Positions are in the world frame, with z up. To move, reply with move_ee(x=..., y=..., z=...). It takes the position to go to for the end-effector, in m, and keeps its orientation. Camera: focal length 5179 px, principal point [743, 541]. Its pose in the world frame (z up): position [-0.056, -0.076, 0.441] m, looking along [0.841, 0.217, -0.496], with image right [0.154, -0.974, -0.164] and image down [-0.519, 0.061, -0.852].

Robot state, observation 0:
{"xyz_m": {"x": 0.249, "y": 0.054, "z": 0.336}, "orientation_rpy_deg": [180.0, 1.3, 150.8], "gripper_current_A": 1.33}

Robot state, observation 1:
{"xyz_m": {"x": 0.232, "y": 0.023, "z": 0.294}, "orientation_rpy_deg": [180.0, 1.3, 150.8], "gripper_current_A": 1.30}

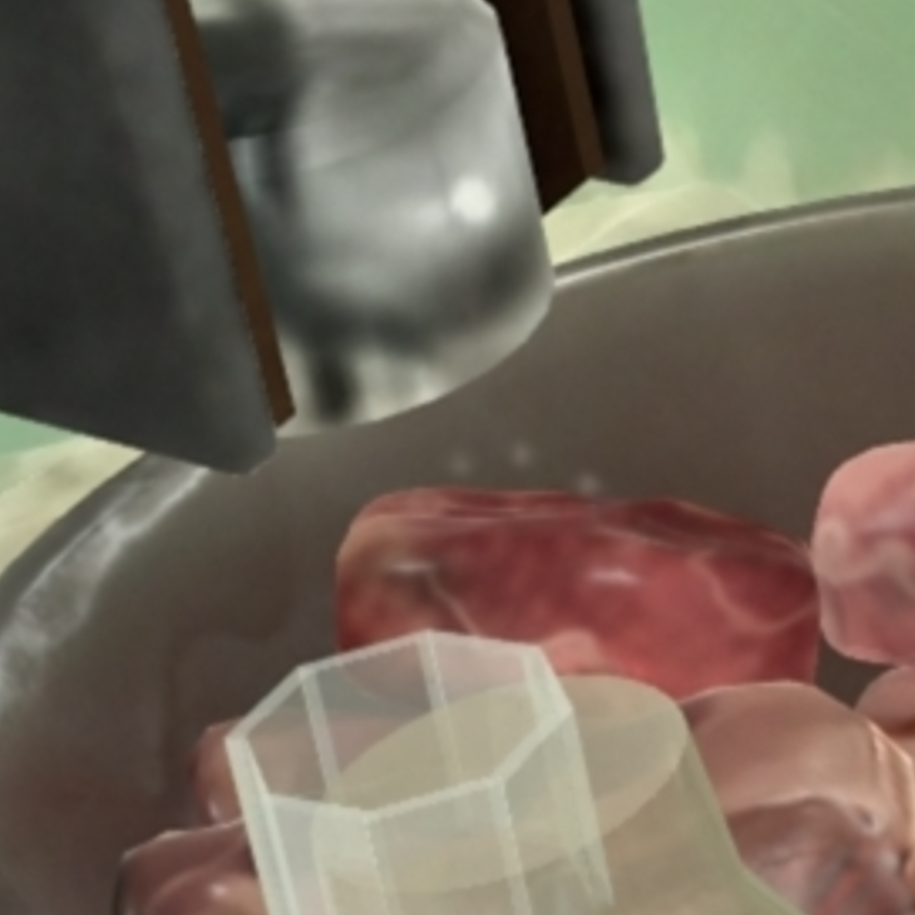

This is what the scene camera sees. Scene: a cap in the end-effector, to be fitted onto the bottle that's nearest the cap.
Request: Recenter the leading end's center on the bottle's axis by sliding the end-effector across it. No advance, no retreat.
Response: move_ee(x=0.234, y=0.026, z=0.294)
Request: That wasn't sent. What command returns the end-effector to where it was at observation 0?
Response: move_ee(x=0.249, y=0.054, z=0.336)
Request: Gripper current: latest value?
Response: 1.30 A
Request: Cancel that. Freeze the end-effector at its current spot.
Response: move_ee(x=0.232, y=0.023, z=0.294)
